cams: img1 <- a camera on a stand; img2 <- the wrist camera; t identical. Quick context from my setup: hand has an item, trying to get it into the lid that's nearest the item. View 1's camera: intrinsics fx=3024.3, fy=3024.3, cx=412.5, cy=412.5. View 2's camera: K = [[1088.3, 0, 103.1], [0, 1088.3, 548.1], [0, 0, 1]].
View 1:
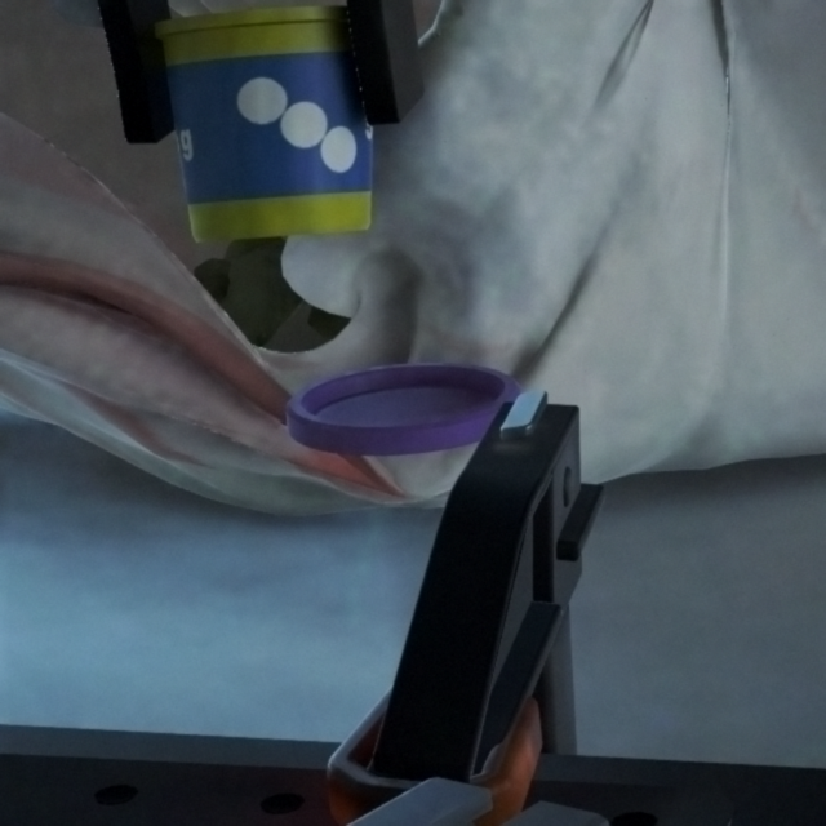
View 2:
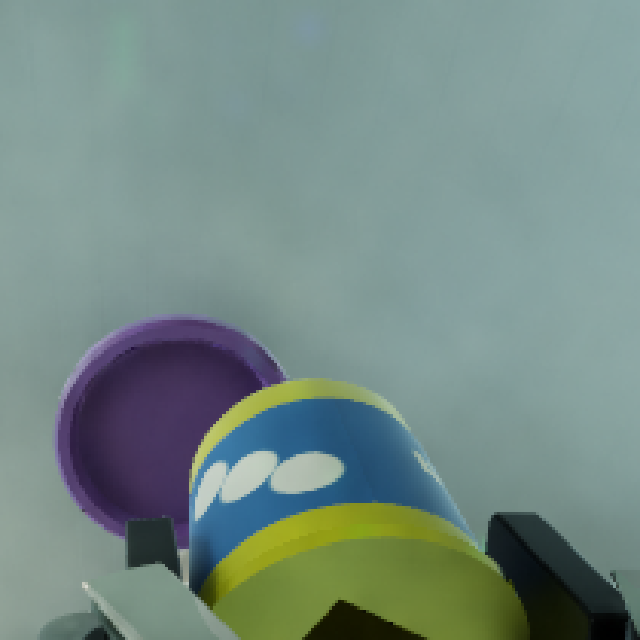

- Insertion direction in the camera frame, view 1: [0.07, 0.96, 0.28]
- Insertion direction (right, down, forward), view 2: [0.06, -0.44, 0.90]
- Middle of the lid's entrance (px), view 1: (402, 393)
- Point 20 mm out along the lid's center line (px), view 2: (175, 478)
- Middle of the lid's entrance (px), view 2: (176, 442)
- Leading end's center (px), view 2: (300, 471)
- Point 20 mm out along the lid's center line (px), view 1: (395, 305)
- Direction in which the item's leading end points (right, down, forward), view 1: [0.07, 1.00, 0.06]
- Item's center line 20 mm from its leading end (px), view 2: (319, 543)

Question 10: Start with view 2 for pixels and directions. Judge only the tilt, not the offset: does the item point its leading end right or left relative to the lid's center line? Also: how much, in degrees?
2 degrees left

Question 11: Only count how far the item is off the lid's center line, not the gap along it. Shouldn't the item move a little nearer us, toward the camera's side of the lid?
No

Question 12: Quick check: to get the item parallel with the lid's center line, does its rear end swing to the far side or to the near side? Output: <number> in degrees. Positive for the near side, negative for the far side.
13

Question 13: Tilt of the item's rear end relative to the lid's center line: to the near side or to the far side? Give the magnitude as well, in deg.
13 degrees to the far side

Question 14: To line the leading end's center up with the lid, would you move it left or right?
Left

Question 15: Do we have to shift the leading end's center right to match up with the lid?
No
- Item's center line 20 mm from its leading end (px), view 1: (275, 142)
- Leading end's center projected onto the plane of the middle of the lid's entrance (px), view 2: (282, 401)
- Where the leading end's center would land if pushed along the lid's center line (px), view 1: (297, 404)
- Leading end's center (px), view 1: (282, 236)
